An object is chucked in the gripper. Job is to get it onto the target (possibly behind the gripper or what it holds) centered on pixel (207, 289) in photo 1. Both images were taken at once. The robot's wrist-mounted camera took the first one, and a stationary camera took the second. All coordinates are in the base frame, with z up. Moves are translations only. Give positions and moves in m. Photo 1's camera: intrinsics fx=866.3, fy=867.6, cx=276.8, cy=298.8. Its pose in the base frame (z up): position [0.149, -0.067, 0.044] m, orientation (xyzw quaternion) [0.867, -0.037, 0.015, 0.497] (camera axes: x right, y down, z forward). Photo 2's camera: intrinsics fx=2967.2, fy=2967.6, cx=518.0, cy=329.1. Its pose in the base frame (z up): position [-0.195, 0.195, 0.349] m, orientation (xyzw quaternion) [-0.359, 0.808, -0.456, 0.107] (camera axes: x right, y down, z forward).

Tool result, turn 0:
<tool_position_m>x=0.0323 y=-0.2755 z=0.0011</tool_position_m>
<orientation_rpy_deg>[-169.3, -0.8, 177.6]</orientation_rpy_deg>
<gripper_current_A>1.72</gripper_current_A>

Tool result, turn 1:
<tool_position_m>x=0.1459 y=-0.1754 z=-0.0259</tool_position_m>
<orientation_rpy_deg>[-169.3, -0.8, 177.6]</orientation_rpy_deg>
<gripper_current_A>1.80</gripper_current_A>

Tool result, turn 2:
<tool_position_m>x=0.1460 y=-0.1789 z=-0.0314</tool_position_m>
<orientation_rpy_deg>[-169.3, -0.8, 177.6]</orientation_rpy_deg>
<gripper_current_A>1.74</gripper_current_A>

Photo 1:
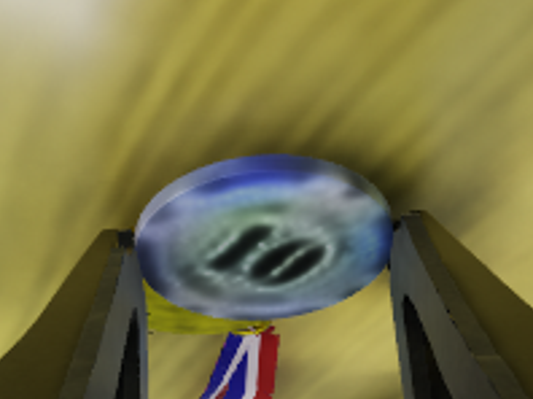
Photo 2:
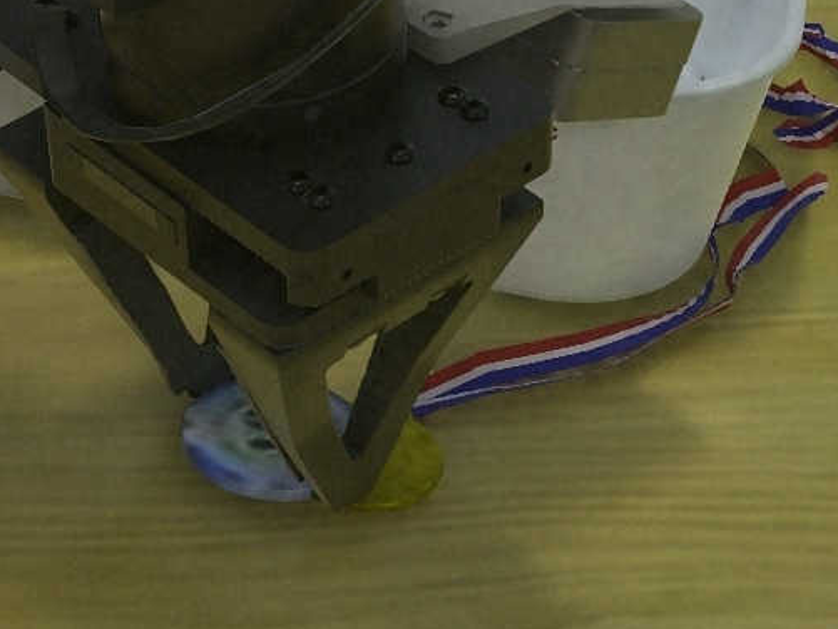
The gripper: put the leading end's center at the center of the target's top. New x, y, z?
x=0.1351 y=-0.1949 z=-0.0328
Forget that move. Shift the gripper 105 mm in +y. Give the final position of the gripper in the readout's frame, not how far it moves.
x=0.1460 y=-0.0739 z=-0.0314
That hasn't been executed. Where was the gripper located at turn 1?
x=0.1459 y=-0.1754 z=-0.0259
